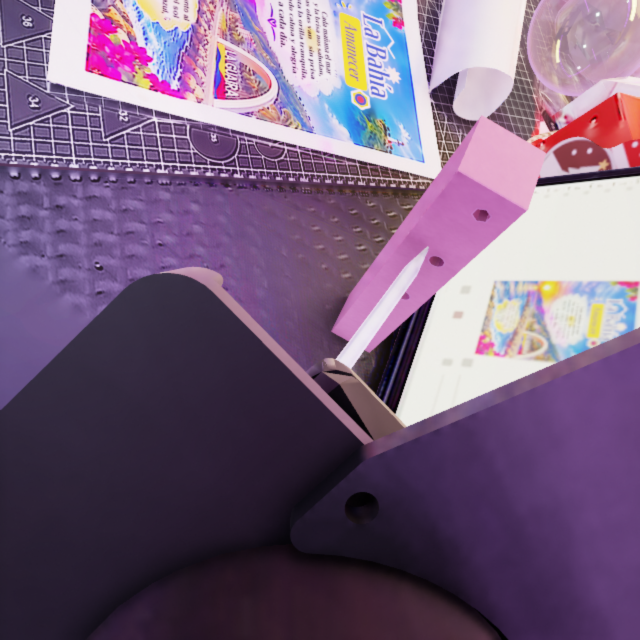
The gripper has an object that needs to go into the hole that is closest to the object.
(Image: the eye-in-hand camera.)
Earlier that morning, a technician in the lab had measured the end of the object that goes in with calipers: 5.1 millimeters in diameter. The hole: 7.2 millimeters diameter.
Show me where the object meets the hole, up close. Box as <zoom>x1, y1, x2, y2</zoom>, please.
<zoom>390, 200, 490, 300</zoom>
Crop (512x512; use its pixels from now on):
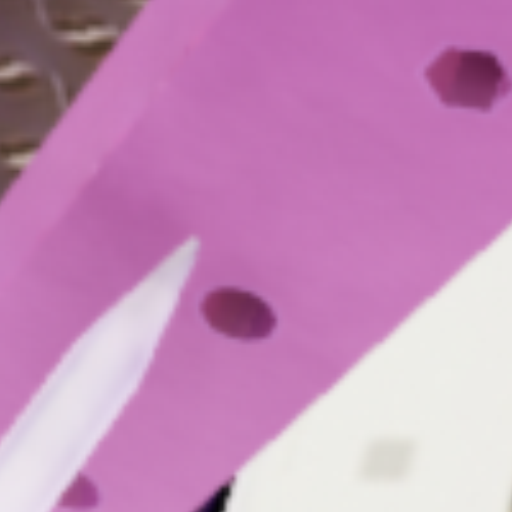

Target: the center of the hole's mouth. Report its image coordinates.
(238, 314)

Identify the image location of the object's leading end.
(194, 242)

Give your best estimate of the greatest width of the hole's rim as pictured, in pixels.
77 px

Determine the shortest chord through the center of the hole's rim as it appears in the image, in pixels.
49 px

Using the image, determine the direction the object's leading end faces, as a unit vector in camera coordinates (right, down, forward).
[0.52, -0.62, 0.59]

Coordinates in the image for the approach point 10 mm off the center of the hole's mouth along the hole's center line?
(204, 396)

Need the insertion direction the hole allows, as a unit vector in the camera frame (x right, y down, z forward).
[0.41, -0.79, 0.45]

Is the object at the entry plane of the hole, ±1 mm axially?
yes

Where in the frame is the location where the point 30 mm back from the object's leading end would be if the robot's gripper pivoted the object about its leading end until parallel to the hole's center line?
(82, 502)

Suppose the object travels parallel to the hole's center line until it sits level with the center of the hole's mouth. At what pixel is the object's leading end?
(196, 238)

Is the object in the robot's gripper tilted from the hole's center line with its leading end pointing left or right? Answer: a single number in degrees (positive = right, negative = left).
8.0

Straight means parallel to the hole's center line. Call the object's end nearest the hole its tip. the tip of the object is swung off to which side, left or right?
right

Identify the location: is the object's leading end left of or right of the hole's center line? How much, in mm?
left, 6 mm

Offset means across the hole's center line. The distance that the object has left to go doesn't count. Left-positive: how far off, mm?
6 mm

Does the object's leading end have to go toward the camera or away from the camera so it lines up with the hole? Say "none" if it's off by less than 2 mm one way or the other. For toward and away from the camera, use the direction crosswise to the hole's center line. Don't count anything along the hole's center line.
away

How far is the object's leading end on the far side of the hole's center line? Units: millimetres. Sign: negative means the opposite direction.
-8

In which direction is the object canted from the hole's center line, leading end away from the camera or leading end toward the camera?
away

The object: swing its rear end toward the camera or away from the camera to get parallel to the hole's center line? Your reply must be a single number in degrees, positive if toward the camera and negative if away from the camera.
-11.3
